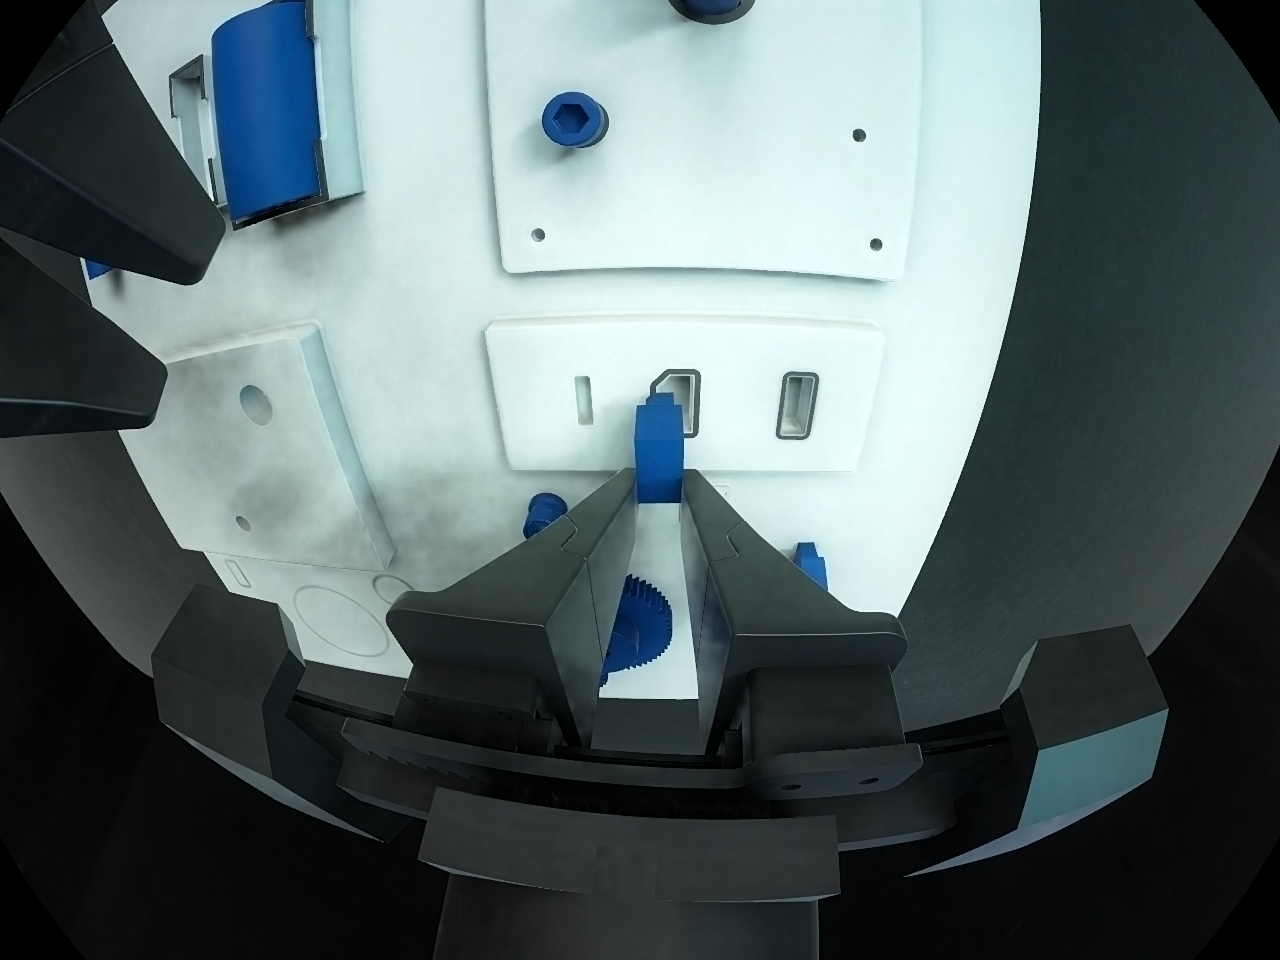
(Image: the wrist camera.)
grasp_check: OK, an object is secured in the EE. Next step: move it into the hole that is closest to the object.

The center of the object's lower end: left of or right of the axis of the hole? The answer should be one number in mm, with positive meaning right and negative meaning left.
-4.5
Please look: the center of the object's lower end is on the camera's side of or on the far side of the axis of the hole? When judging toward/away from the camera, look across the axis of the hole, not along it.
far side
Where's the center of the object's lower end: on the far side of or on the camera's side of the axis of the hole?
far side
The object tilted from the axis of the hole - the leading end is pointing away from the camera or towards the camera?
towards
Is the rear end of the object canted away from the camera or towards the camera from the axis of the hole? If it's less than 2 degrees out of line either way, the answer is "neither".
away
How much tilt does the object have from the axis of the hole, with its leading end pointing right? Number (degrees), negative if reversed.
0
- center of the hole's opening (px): (675, 404)
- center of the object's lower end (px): (660, 416)
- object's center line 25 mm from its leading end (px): (659, 470)
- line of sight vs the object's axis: 33 degrees
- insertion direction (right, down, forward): [0.04, -0.59, 0.81]
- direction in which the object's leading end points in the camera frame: [0.03, -0.65, 0.76]
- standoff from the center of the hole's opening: 1.8 mm
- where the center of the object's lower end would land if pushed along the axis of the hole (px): (660, 413)
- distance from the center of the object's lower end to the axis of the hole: 5.3 mm
